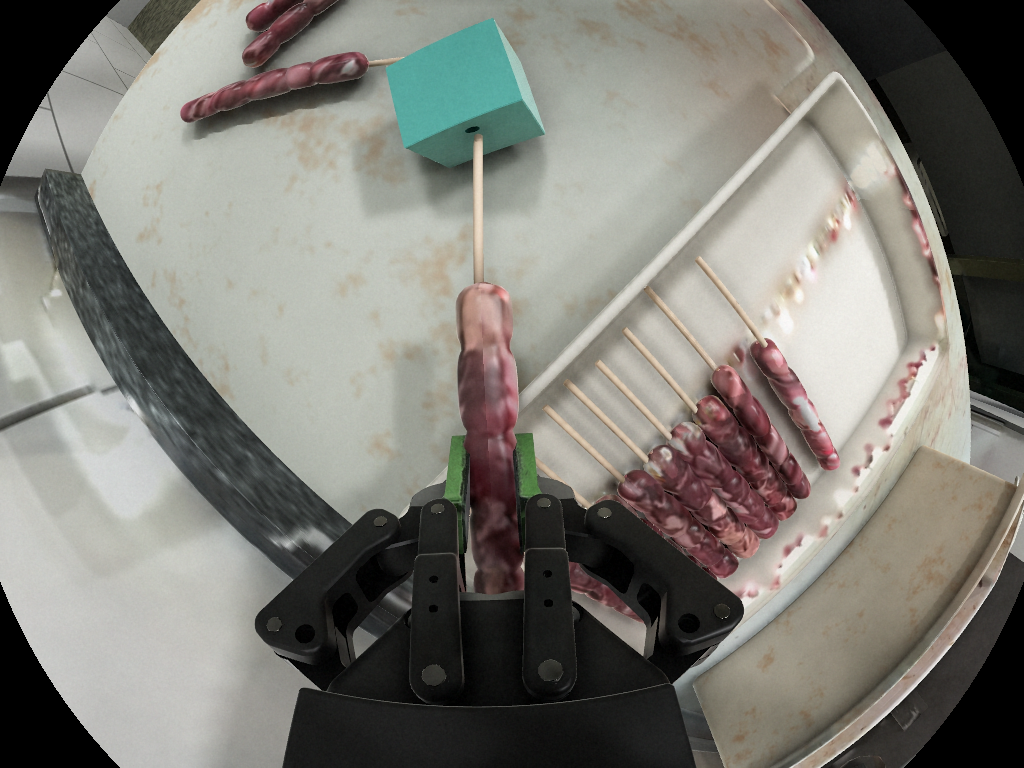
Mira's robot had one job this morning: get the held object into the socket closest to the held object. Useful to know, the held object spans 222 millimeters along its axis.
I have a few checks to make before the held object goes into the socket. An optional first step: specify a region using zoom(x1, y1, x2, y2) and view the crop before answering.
zoom(440, 90, 540, 190)
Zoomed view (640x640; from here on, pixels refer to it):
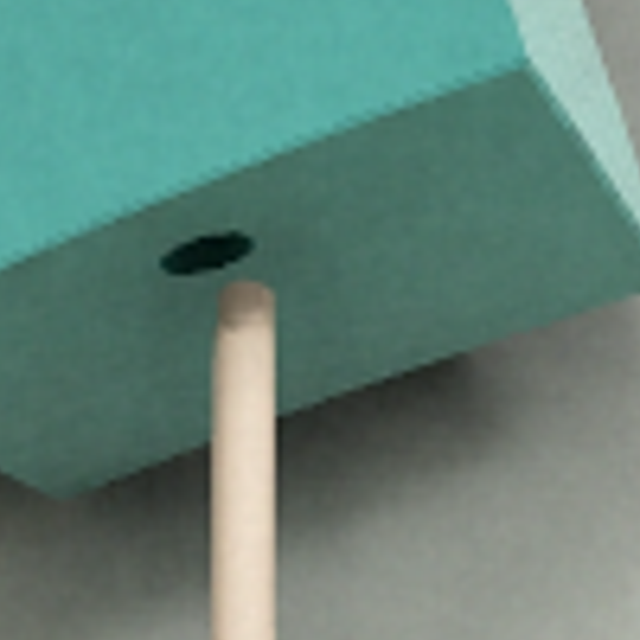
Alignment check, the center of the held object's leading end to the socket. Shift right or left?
Left
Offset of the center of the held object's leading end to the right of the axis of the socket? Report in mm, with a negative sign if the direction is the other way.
+2
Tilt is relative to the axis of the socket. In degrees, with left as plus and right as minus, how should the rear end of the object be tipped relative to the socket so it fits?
-12°
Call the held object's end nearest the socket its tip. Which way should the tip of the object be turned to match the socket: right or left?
Left
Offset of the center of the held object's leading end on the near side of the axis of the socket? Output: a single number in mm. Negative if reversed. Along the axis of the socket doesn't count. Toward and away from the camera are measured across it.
-2
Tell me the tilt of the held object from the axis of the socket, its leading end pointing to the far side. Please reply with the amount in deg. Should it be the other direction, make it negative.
+12
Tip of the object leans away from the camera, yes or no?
Yes
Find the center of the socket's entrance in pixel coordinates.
(207, 254)
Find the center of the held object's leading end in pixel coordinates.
(244, 292)
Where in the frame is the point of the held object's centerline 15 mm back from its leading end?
(247, 459)
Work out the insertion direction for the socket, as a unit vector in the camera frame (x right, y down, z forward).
[-0.26, -0.94, -0.24]
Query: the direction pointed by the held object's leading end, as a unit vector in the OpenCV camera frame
[-0.05, -1.00, -0.04]
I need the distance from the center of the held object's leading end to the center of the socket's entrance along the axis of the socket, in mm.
3
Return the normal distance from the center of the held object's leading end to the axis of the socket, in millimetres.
3
